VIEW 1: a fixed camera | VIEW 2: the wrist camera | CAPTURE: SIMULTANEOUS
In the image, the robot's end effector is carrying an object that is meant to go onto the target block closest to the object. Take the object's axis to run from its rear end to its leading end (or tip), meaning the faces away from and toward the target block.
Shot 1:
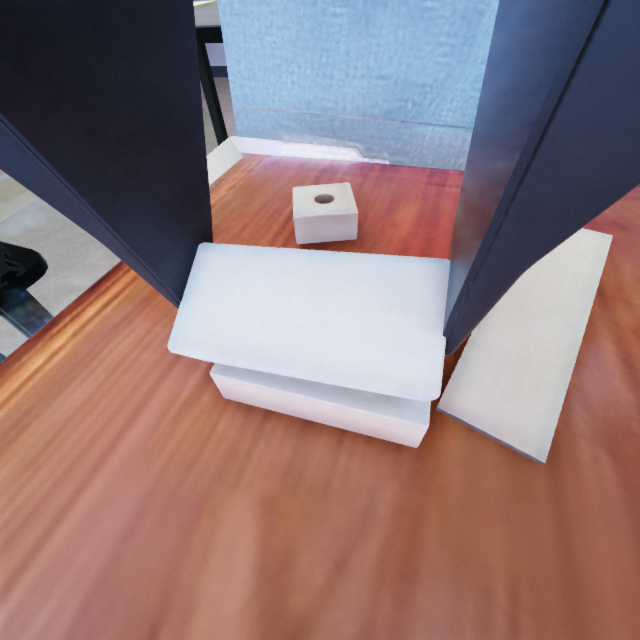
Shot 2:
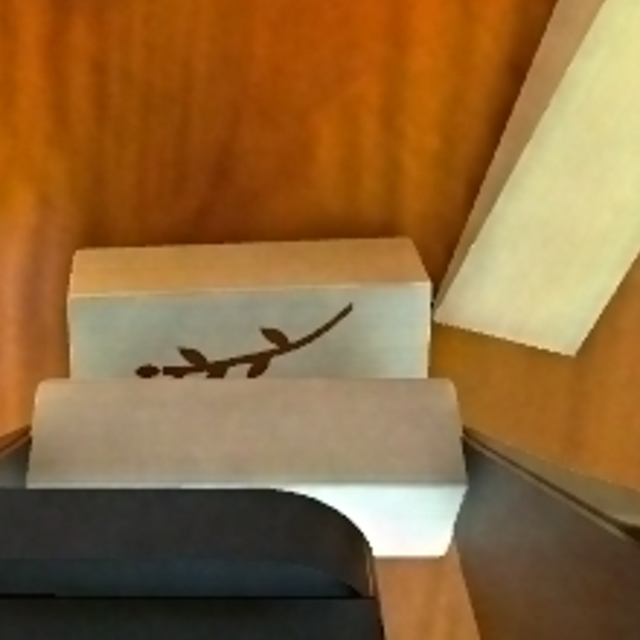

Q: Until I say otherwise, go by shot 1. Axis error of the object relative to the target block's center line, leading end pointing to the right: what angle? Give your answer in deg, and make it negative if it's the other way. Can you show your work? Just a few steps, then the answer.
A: Leading end at [315, 324]
10 mm back along its center line: [304, 313]
If it were straight, that would be at [312, 297]
The difference has a component of 8.9 px to the left
At about 4.21 px/mm, that's 8.9 / 4.21 = 2.1 mm
Its rear end leans asin(2.1 / 10) = 12° that way, so its leading end points to the right
So: +12
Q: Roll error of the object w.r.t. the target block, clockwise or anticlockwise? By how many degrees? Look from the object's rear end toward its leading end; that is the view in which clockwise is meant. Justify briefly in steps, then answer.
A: Across its leading end, its midline runs from [304, 379] to [325, 274]
Matched to the target block, that would run from [302, 379] to [326, 274]
So it's rolled about 1° anticlockwise
So: 1° anticlockwise
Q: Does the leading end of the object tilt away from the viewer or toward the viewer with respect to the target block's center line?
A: Away
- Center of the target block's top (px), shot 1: [324, 353]
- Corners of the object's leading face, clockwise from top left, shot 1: [227, 265], [444, 284], [432, 403], [200, 360]
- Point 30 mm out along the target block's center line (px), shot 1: [319, 274]
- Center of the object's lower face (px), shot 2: [245, 419]
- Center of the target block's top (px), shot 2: [251, 366]
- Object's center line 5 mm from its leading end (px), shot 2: [245, 452]
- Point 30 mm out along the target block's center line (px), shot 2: [269, 507]
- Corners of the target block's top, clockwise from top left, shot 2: [64, 295], [434, 280], [427, 434], [73, 451]
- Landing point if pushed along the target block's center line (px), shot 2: [239, 367]
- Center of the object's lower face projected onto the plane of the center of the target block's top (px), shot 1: [317, 352]
